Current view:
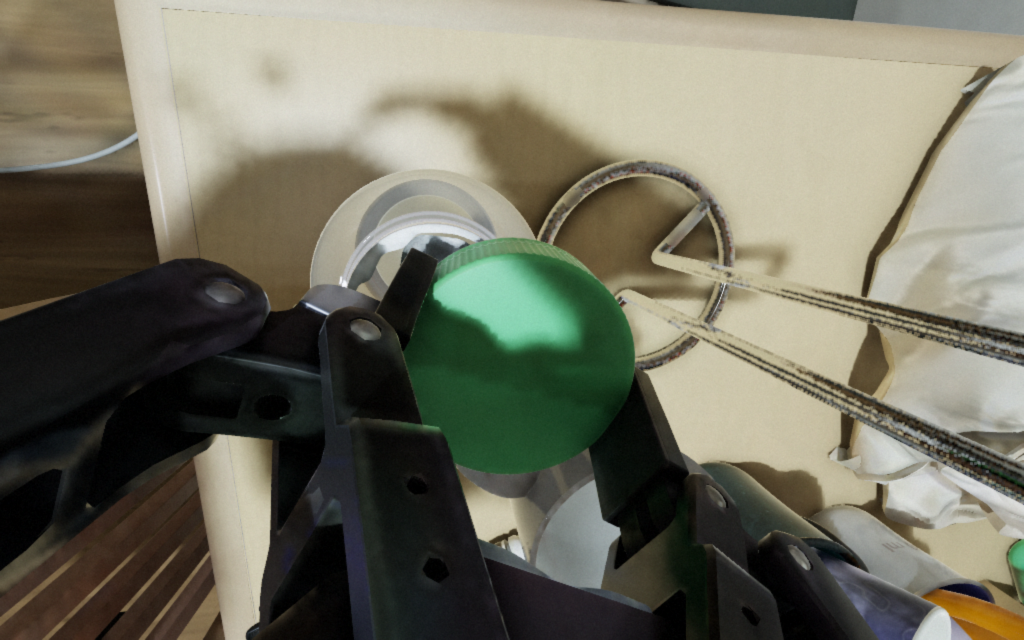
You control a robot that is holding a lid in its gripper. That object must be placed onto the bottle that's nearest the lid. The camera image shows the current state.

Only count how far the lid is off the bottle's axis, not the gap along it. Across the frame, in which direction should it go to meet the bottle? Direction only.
left
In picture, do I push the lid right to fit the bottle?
No
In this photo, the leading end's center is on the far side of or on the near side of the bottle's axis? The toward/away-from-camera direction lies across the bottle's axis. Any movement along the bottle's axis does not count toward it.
Far side
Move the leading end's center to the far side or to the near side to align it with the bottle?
Near side
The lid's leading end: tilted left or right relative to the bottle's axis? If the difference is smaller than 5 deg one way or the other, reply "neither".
Right
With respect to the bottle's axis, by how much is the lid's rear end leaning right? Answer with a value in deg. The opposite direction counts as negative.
-6
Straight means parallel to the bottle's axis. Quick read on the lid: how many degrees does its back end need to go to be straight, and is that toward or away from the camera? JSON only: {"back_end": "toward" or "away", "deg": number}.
{"back_end": "toward", "deg": 4}
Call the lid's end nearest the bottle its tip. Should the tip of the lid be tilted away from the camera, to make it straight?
Yes
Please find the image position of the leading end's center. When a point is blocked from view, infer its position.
(509, 343)
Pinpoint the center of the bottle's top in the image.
(435, 313)
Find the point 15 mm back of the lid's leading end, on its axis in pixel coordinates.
(515, 367)
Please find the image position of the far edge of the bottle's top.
(465, 389)
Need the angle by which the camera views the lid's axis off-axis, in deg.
24 deg
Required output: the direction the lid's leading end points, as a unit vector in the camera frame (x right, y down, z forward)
[-0.10, -0.35, 0.93]
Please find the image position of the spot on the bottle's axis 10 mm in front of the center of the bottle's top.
(436, 322)
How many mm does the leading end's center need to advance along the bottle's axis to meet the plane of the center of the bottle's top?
Hard to tell when looking along the axis: about 3 to 17 mm. A look from the side would help.
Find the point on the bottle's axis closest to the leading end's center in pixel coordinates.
(436, 318)
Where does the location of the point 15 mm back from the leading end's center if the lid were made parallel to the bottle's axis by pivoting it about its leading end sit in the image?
(520, 362)
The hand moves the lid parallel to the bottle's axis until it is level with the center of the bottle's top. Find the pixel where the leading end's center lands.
(505, 337)
